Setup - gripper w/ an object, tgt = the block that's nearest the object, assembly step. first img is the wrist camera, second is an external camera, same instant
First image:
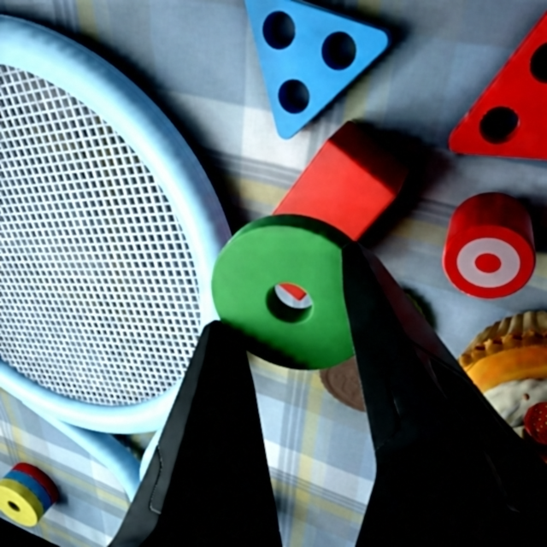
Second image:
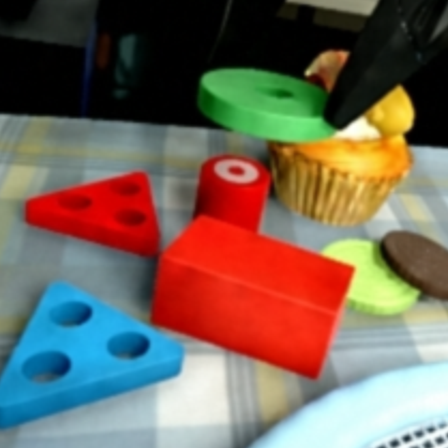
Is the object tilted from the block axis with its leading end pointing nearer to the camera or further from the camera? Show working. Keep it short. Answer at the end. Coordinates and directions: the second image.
Leading end at (269, 115)
10 mm back along its center line: (275, 84)
If it were straight, that would be at (275, 85)
The difference has a component of 0.8 px further from the camera
At about 1.11 px/mm, that's 0.8 / 1.11 = 0.7 mm
Its tail end leans asin(0.7 / 10) = 4° that way, so its leading end points nearer to the camera
So: Nearer
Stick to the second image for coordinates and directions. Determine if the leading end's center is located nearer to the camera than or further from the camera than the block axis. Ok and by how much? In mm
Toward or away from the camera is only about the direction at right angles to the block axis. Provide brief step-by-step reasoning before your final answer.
The second image: leading end at (269, 115), block at (263, 259)
The first image: leading end at (296, 288), block at (312, 228)
Let g be the gap along the axis, d the offset away from the second image's camera, and s the offset to the right in the second image
s ≈ -7.9 mm
In the second image it looks 43.7 mm out along the axis: 0.82 g + 0.57 d + 0.01 s = 43.7
In the first image it looks 6.4 mm across the axis (right is positive): 0.98 d + 0.21 s = 6.4
Solving: g = 47.7 mm, d = 8.2 mm
So: Further, 8.2 mm
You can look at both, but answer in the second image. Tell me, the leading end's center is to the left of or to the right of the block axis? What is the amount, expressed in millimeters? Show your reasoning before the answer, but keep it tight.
Leading end at (269, 115), block at (263, 259)
Gap along the axis ≈ 47.6 mm
Pushed straight on, it lands at (243, 241)
Its miss has a component of 23.9 px to the left
Scale that way ≈ 3.01 px/mm
Offset = 23.9 / 3.01 = 7.9 mm
So: Left, 7.9 mm
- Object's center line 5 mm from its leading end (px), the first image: (291, 298)
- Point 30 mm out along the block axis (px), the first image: (283, 267)
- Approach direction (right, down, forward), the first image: [0.36, -0.47, 0.81]
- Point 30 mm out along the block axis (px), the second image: (281, 181)
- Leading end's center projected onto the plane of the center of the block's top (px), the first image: (341, 220)
